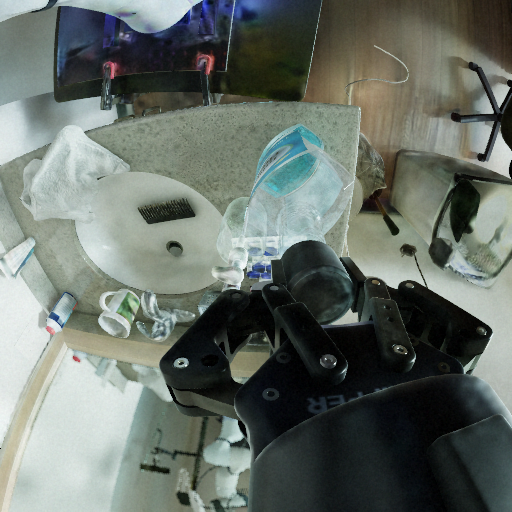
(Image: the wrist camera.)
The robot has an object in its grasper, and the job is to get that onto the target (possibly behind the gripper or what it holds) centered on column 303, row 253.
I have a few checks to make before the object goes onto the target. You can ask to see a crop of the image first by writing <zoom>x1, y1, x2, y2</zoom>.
<zoom>220, 200, 360, 340</zoom>
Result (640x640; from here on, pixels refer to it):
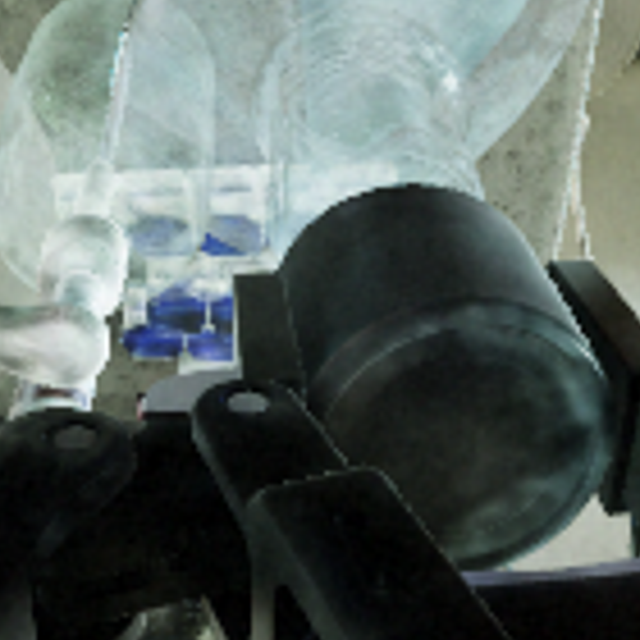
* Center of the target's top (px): (380, 243)
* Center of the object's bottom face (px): (406, 310)
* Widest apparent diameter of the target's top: 212 px
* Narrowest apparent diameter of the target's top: 167 px
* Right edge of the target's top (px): (485, 227)
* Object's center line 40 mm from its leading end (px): (459, 445)
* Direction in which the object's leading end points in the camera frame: [0.02, -0.37, 0.93]
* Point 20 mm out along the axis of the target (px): (391, 324)
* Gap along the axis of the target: 15 mm
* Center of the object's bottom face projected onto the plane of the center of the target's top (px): (397, 249)

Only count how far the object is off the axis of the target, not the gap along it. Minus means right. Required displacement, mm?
3 mm

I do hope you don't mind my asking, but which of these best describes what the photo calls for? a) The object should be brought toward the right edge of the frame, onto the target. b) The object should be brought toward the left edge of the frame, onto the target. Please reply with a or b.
b

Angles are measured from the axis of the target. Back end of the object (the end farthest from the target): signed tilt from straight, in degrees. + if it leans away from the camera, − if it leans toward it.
-15°

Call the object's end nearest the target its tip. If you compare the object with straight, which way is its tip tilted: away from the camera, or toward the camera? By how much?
Away from the camera, 15 degrees

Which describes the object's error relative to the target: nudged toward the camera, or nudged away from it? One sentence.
It's nudged away from the camera.

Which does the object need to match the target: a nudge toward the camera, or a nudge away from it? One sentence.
It needs a nudge toward the camera.
